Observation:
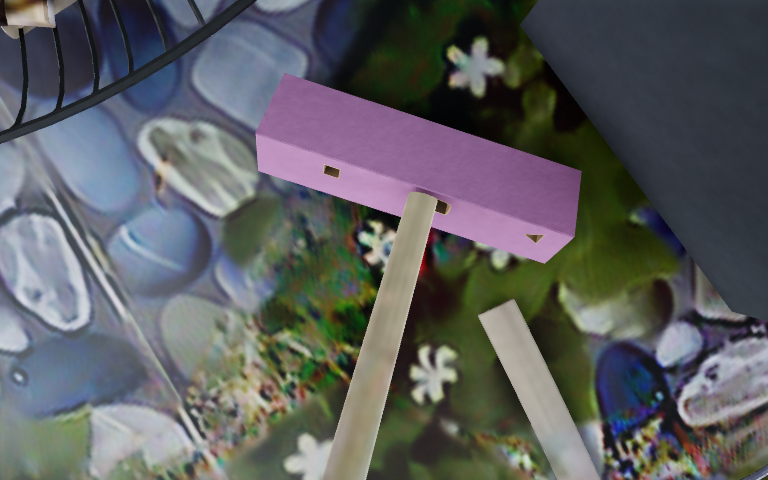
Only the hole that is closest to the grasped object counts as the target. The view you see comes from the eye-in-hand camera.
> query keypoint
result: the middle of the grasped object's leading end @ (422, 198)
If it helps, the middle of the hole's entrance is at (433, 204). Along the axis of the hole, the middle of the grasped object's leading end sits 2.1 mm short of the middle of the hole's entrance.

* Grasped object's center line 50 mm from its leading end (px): (387, 327)
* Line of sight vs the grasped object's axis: 46°
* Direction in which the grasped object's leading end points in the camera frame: [0.24, -0.75, 0.62]
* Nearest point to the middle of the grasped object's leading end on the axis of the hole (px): (432, 209)
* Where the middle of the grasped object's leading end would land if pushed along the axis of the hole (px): (424, 193)
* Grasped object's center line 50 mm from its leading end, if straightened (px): (383, 341)
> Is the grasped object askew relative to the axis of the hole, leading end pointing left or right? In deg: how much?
0°
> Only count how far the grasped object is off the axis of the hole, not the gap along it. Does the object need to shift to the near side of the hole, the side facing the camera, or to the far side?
far
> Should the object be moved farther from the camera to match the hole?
Yes
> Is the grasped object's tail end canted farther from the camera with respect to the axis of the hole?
No
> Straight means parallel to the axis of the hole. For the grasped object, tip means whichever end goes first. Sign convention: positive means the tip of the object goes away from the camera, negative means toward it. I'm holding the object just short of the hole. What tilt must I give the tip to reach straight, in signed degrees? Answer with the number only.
-11
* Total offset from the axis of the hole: 7 mm
